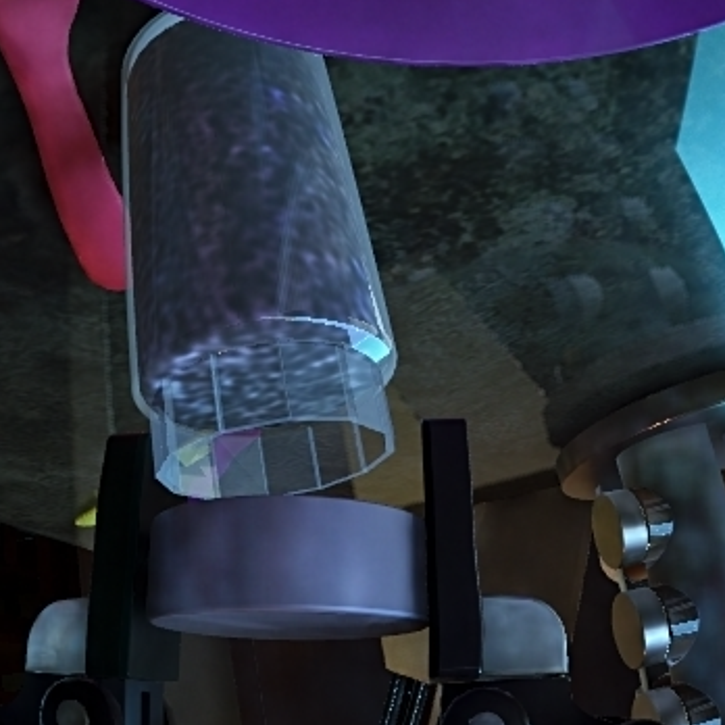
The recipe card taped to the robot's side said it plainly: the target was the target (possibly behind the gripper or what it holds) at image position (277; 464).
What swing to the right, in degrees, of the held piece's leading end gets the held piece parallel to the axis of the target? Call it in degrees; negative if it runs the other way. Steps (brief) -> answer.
Leading end at (290, 531)
10 mm back along its center line: (289, 596)
If it were straight, that would be at (300, 595)
The difference has a component of 11.2 px to the left
At about 6.6 px/mm, that's 11.2 / 6.6 = 1.7 mm
Its back end leans asin(1.7 / 10) = 10° that way, so its leading end points to the right
Answer: -10
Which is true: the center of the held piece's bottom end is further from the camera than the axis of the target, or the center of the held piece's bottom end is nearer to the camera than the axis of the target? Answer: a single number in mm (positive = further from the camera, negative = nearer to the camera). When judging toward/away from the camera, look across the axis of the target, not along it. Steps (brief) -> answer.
Leading end at (290, 531), target at (277, 464)
Gap along the axis ≈ 9.6 mm
Pushed straight on, it lands at (281, 473)
Its miss has a component of 9.8 px further from the camera
Scale that way ≈ 1.99 px/mm
Offset = 9.8 / 1.99 = 4.9 mm
Answer: 4.9
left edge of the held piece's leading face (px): (154, 529)
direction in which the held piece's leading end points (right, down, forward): [0.01, -0.94, 0.34]
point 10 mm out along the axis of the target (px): (287, 527)
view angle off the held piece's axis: 77 degrees
